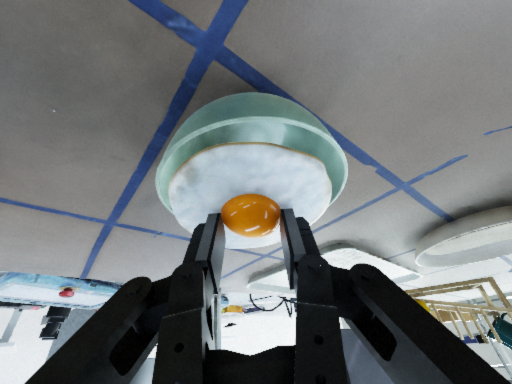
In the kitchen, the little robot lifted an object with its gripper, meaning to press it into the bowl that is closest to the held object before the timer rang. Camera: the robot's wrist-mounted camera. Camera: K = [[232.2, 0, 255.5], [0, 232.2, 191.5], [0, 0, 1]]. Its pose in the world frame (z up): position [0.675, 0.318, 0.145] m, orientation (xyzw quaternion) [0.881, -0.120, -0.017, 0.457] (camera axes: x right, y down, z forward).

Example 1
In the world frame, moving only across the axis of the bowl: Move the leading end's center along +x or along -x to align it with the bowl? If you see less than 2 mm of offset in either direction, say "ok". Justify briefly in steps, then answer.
Move right ≈ 1.6 mm, along [0.98, -0.19, 0.00]
Move to the far side ≈ 6.5 mm, along [-0.19, -0.98, 0.00]
x: 1.6 × 0.98 + 6.5 × -0.19 = 0.3 mm
Answer: ok
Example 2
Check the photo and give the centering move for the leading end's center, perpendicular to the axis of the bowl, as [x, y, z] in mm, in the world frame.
[0.3, -6.7, 0.0]
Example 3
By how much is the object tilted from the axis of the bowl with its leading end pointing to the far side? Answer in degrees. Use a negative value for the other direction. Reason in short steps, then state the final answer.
If it were straight, the object would be seen about 57° from end-on
It's seen about 51° from end-on
Its tail end leans 57 - 51 = 6° to the near side, so its leading end points to the far side
Answer: 6
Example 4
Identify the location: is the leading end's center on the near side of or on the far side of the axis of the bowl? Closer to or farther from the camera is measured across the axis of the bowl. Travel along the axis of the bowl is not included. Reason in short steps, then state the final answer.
Leading end at (252, 203), bowl at (253, 194)
Gap along the axis ≈ 11.1 mm
Pushed straight in, it lands at (250, 189)
Its miss has a component of 5.9 px to the near side
Scale that way ≈ 0.91 px/mm
Offset = 5.9 / 0.91 = 6.5 mm
Answer: near side
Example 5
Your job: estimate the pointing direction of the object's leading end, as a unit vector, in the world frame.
[0.00, -0.11, -0.99]
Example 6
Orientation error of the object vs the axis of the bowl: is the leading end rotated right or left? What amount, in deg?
right, 1°
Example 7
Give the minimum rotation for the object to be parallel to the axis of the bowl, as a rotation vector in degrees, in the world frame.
[6, 0, 0]
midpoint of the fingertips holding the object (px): (251, 230)
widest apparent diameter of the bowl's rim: 184 px
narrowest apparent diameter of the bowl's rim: 110 px
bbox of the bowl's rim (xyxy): [159, 122, 343, 233]
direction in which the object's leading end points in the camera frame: [-0.05, -0.74, 0.67]
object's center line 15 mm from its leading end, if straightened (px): (254, 226)
